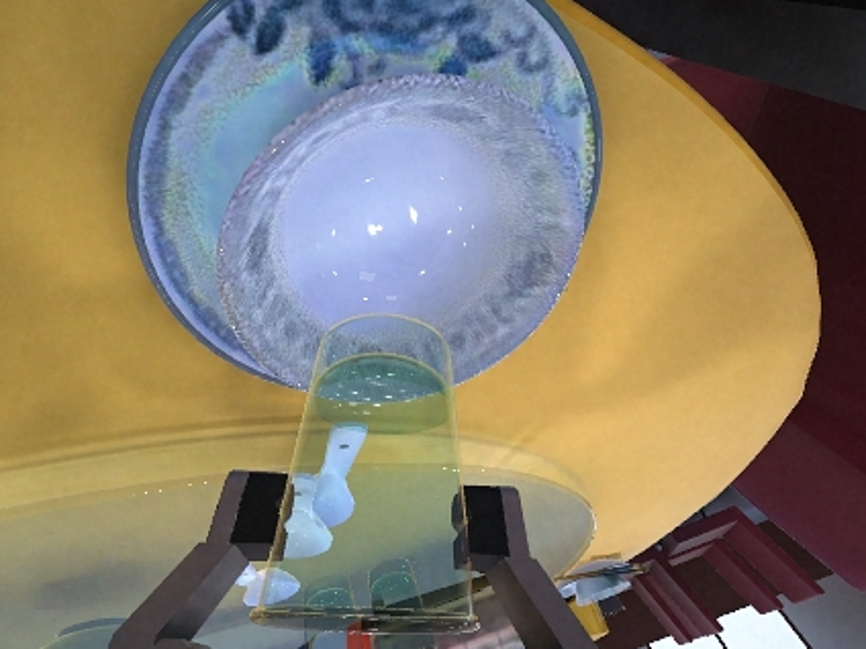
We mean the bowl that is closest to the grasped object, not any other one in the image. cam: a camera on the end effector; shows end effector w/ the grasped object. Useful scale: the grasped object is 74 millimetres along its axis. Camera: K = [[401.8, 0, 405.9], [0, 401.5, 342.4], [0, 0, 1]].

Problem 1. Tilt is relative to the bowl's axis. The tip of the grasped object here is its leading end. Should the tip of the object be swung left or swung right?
It should be swung left.

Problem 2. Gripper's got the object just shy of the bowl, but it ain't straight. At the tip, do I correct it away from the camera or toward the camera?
Away

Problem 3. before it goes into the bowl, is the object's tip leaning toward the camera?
yes

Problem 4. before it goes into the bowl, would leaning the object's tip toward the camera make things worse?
yes

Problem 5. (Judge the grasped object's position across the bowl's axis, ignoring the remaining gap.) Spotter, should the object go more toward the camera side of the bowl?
Yes

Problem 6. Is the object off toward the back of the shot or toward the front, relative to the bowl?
Toward the back

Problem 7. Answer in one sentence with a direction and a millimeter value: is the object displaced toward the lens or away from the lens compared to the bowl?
It is displaced 12.1 mm away from the lens.

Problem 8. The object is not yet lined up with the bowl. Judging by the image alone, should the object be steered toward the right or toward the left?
Toward the right

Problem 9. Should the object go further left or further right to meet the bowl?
right

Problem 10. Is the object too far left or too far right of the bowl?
left
